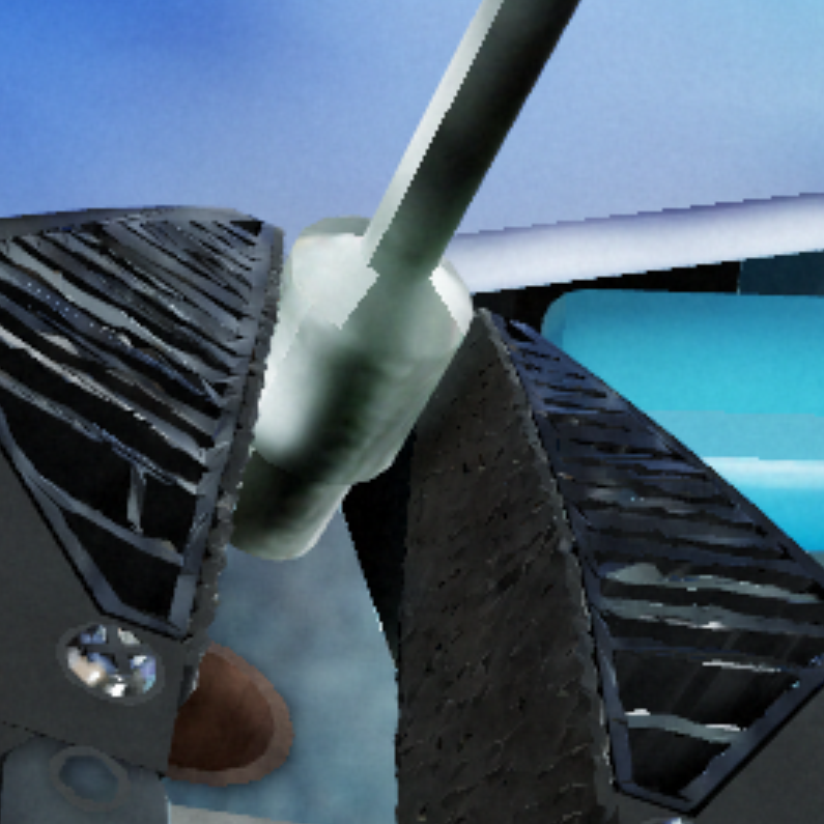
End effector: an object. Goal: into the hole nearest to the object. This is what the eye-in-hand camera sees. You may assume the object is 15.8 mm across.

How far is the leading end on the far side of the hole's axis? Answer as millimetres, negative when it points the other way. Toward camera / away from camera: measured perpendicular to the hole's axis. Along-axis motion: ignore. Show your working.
Leading end at (263, 512), hole at (179, 700)
Gap along the axis ≈ 20.5 mm
Pushed straight in, it lands at (186, 681)
Its miss has a component of 20.5 px farther from the camera
Scale that way ≈ 6.18 px/mm
Offset = 20.5 / 6.18 = 3.3 mm
So: 3.3

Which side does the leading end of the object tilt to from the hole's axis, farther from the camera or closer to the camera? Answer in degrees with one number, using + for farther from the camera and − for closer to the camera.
16

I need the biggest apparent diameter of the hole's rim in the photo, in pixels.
203

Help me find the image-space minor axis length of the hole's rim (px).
119

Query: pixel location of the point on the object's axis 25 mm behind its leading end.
(360, 325)

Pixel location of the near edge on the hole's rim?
(153, 759)

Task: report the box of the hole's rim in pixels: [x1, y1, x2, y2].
[82, 634, 273, 771]

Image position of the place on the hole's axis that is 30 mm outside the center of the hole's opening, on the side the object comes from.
(296, 445)

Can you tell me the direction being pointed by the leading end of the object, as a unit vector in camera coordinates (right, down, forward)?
[-0.39, 0.65, 0.65]

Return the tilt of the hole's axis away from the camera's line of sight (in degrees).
54

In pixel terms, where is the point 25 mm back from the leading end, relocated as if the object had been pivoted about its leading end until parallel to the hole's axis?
(367, 283)
